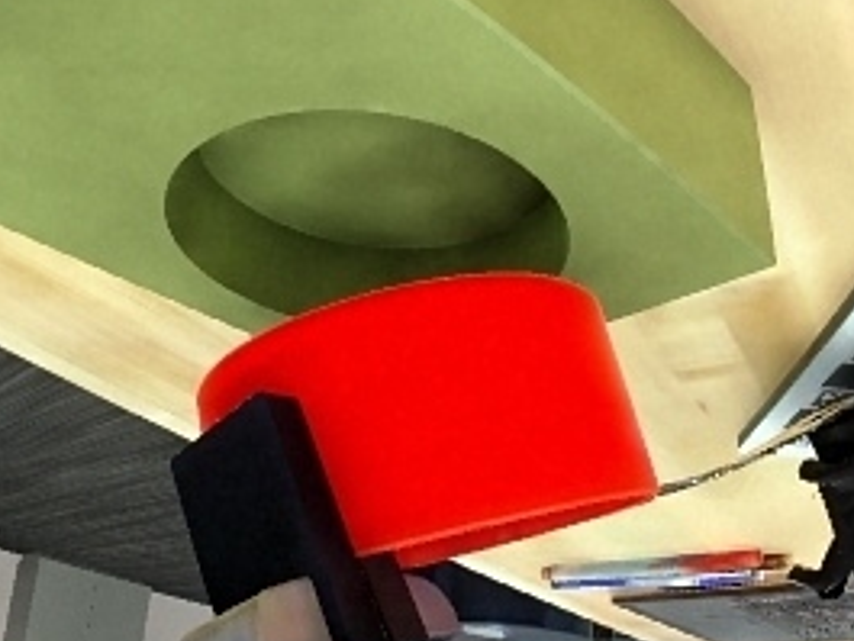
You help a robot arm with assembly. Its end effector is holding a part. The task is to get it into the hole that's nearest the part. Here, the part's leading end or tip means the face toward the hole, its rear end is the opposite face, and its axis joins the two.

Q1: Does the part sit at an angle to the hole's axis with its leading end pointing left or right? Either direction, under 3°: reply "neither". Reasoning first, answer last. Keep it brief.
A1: Leading end at (397, 351)
30 mm back along its center line: (438, 521)
If it were straight, that would be at (379, 520)
The difference has a component of 59.7 px right
At about 6.12 px/mm, that's 59.7 / 6.12 = 9.8 mm
Its rear end leans asin(9.8 / 30) = 19° that way, so its leading end points left
So: left
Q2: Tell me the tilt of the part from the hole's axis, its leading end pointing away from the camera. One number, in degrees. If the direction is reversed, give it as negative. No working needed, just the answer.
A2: -8
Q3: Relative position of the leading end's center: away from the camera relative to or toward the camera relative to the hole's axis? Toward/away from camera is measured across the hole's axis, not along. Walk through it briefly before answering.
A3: Leading end at (397, 351), hole at (364, 241)
Gap along the axis ≈ 19.7 mm
Pushed straight in, it lands at (407, 253)
Its miss has a component of 6.9 px away from the camera
Scale that way ≈ 2.86 px/mm
Offset = 6.9 / 2.86 = 2.4 mm
So: away
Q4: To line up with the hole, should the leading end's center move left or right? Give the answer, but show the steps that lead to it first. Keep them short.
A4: Leading end at (397, 351), hole at (364, 241)
Gap along the axis ≈ 19.7 mm
Pushed straight in, it lands at (407, 253)
Its miss has a component of 44.0 px right
Scale that way ≈ 5.54 px/mm
Offset = 44.0 / 5.54 = 7.9 mm
So: left
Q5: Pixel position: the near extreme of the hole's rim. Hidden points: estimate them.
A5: (374, 111)
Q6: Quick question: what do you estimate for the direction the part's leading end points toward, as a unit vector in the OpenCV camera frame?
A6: [-0.22, -0.94, 0.25]
